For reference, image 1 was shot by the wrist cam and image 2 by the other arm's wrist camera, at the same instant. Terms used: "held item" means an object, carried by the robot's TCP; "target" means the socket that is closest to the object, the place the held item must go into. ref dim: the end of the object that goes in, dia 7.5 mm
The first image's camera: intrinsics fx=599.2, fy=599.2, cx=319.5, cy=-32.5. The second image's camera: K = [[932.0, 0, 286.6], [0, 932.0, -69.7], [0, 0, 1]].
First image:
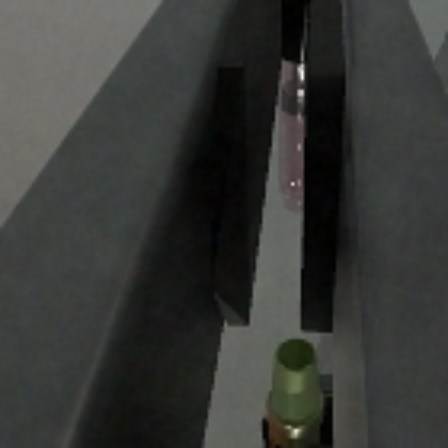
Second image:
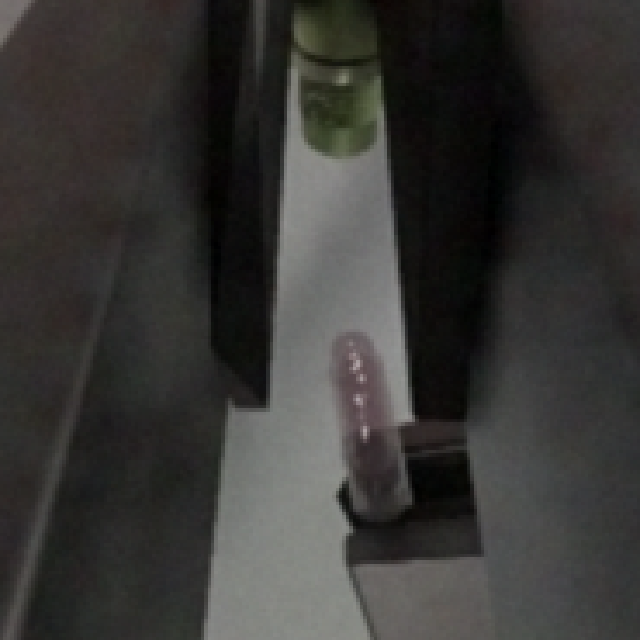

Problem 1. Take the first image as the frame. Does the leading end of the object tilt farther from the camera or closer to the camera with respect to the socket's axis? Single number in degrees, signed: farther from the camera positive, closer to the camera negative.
9
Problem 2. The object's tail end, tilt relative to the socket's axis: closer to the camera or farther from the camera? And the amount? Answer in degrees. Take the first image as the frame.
Closer, 9 deg
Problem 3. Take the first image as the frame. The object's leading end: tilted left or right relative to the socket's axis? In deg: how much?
Left, 1 deg
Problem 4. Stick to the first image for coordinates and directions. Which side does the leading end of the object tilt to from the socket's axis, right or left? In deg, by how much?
Left, 1 deg
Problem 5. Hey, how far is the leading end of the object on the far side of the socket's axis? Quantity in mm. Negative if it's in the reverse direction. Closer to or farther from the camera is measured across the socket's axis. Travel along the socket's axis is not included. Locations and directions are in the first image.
-1.6
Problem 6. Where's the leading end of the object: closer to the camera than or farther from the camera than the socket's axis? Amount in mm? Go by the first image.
Closer, 1.6 mm
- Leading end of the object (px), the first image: [297, 202]
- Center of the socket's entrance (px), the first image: [295, 354]
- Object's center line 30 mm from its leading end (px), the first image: [301, 50]
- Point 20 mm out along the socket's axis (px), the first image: [296, 259]
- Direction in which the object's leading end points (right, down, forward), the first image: [-0.03, 0.95, 0.31]
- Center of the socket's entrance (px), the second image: [340, 135]
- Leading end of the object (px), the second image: [352, 348]
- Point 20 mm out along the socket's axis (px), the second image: [339, 272]
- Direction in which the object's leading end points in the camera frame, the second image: [-0.17, -0.90, -0.39]
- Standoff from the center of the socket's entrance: 32.4 mm
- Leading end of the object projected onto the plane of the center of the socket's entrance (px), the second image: [354, 136]
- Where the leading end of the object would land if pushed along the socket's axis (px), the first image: [295, 361]
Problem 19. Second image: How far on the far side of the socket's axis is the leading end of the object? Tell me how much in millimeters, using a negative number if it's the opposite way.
-0.1
